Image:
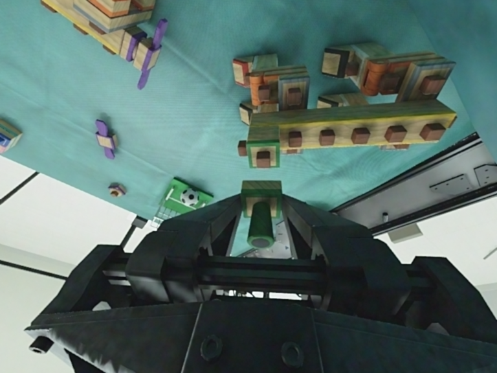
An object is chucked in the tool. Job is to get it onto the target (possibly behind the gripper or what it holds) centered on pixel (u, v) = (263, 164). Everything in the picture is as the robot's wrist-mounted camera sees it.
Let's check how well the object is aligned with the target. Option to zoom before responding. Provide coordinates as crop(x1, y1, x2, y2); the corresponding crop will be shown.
crop(200, 130, 330, 260)
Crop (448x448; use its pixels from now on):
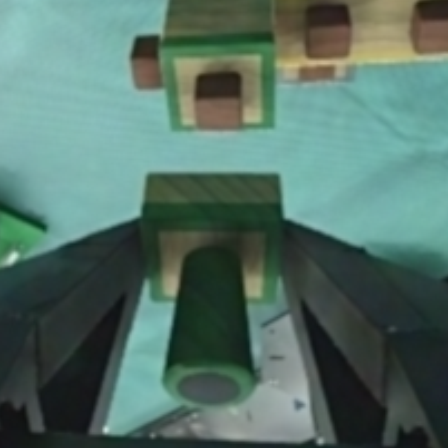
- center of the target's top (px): [218, 116]
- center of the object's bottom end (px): [213, 215]
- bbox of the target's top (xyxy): [192, 97, 242, 135]
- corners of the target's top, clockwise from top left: [192, 99], [240, 97], [242, 133], [196, 135]
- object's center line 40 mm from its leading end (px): [209, 357]
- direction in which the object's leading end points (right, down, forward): [0.07, -0.71, 0.71]
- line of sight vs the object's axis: 47 degrees
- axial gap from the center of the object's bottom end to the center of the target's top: 31 mm
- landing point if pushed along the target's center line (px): [217, 134]

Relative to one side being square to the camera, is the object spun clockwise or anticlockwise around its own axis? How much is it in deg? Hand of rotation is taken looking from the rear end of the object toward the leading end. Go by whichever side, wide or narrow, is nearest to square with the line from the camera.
anticlockwise, 2 degrees

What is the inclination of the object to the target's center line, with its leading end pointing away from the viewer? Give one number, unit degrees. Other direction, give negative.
1

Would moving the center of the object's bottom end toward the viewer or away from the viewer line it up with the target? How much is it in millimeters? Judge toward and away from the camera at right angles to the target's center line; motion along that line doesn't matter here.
toward, 6 mm

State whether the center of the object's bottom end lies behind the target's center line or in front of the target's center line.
behind

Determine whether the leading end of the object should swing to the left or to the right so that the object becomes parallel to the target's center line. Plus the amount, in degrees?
right, 1 degree

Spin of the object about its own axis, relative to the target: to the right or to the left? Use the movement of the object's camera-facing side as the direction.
right
